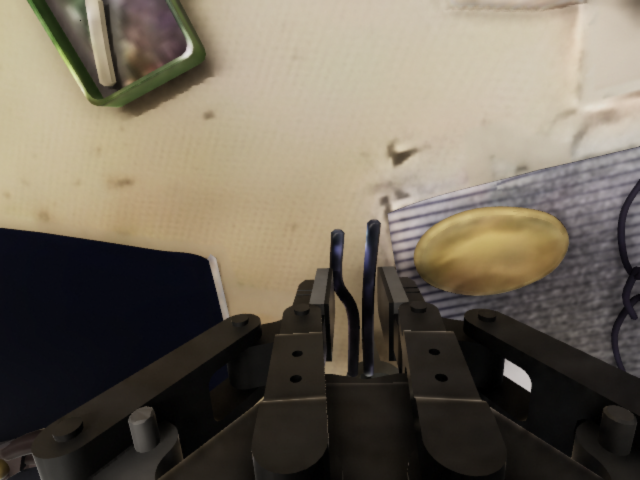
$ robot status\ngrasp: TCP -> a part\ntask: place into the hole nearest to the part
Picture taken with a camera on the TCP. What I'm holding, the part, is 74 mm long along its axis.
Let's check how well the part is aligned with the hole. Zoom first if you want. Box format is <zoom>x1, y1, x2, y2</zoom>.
<zoom>280, 290, 410, 420</zoom>
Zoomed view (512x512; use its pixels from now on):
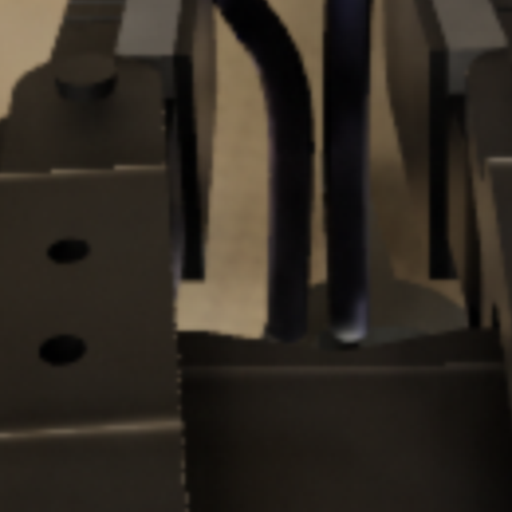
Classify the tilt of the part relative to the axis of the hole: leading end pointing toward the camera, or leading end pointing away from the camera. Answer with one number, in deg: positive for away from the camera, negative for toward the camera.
-1
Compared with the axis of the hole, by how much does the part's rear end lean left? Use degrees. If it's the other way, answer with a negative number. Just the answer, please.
-2
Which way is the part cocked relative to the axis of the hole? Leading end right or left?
left
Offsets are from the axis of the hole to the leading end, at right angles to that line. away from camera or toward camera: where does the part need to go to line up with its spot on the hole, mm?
away from camera, 1.5 mm
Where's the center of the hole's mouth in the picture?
(373, 344)
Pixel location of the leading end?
(317, 339)
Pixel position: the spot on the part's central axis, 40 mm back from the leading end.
(324, 27)
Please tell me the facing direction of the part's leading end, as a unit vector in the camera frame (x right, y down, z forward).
[0.01, 0.96, 0.29]
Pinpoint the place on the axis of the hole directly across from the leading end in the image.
(373, 333)
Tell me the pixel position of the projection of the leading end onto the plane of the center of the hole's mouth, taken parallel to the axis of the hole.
(318, 350)
